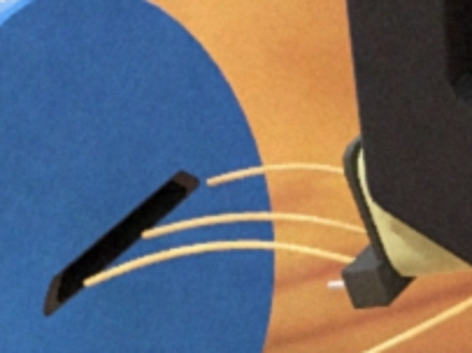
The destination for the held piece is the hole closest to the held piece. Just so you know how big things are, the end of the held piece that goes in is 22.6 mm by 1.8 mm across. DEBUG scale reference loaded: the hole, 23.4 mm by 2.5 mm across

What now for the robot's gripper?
It's lined up and straight, so guide it straight in.

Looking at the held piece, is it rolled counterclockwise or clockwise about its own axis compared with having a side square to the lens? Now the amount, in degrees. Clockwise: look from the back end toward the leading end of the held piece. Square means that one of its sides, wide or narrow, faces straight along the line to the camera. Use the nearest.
counterclockwise, 22 degrees
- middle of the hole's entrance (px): (122, 236)
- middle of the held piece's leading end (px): (149, 229)
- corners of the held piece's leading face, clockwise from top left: (84, 277), (205, 178), (208, 186), (88, 285)
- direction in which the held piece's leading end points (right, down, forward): [-0.78, 0.10, 0.62]
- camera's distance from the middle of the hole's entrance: 17.9 cm
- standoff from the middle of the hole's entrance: 4 mm
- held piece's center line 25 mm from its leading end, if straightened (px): (355, 207)
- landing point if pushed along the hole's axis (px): (122, 232)
